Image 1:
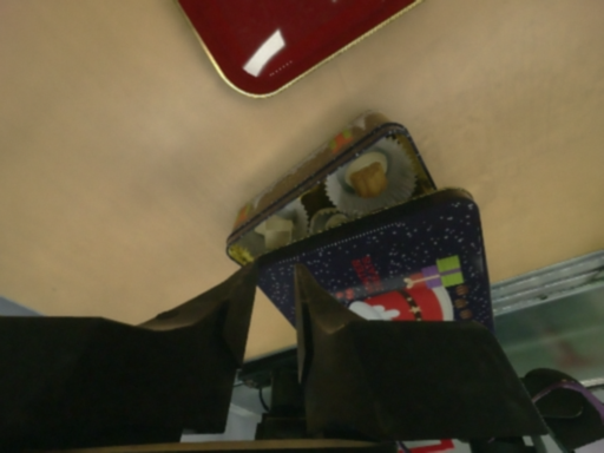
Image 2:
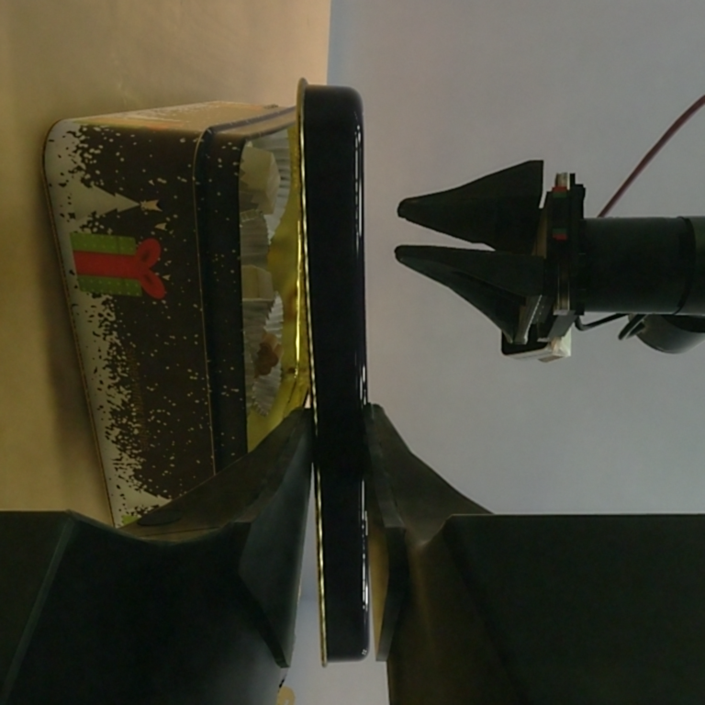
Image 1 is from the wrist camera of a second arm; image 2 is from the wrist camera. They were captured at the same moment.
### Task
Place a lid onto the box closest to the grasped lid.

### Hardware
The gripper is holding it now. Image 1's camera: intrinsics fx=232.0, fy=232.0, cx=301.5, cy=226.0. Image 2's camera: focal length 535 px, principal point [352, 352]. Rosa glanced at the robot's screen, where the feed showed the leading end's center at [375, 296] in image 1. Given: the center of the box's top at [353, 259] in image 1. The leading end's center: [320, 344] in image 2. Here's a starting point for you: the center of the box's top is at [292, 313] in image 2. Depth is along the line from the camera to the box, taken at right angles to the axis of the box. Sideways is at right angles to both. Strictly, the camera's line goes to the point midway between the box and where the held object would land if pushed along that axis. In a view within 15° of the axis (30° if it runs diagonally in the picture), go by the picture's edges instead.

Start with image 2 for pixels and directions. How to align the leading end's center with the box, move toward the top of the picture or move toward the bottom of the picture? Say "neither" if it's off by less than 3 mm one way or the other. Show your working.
Leading end at [320, 344], box at [292, 313]
Gap along the axis ≈ 18.7 mm
Pushed straight on, it lands at [276, 340]
Its miss has a component of 28.5 px toward the bottom of the picture
Scale that way ≈ 2.24 px/mm
Offset = 28.5 / 2.24 = 12.7 mm
Answer: Up

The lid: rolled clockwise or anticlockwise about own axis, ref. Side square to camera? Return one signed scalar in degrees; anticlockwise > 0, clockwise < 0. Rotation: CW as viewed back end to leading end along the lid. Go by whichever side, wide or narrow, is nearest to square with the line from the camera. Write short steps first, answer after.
Across its leading end, its midline runs from [313, 110] to [326, 530]
Square to the camera, that would run from [317, 127] to [324, 558]
So it's rolled about 16° anticlockwise
Answer: 16

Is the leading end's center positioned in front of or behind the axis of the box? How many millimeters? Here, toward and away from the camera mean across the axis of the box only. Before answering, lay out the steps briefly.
Image 2: leading end at [320, 344], box at [292, 313]
Image 1: leading end at [375, 296], box at [353, 259]
Let g be the gap along the axis, d the offset away from image 2's camera, and s the offset downward in image 2
s ≈ 12.7 mm
In image 2 it looks 12.8 mm out along the axis: 0.99 g + 0.17 d = 12.8
In image 1 it looks 36.8 mm out along the axis: 0.73 g - 0.68 d + 0.07 s = 36.8
Solving: g = 18.6 mm, d = -32.9 mm
Answer: 32.9 mm in front

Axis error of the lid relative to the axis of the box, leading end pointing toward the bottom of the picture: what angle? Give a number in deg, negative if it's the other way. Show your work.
Leading end at [320, 344]
10 mm back along its center line: [344, 344]
If it were straight, that would be at [344, 346]
The difference has a component of 2.6 px toward the top of the picture
At about 2.41 px/mm, that's 2.6 / 2.41 = 1.1 mm
Its back end leans asin(1.1 / 10) = 6° that way, so its leading end points toward the bottom of the picture
Answer: 6

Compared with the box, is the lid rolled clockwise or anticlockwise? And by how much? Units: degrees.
11° clockwise

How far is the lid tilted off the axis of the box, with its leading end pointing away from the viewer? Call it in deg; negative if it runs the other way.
-4

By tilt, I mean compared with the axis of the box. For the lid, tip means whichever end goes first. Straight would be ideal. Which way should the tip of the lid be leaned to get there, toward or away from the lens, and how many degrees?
Away from the lens, 4°
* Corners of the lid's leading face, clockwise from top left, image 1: [241, 257], [473, 173], [494, 330], [326, 357]
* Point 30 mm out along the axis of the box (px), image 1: [361, 286]
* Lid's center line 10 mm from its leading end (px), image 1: [377, 305]
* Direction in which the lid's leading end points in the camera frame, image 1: [0.09, -0.57, 0.82]
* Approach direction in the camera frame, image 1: [-0.03, -0.60, 0.80]
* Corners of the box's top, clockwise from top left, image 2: [233, 139], [322, 108], [314, 379], [251, 585]
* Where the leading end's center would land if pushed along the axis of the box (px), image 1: [369, 280]
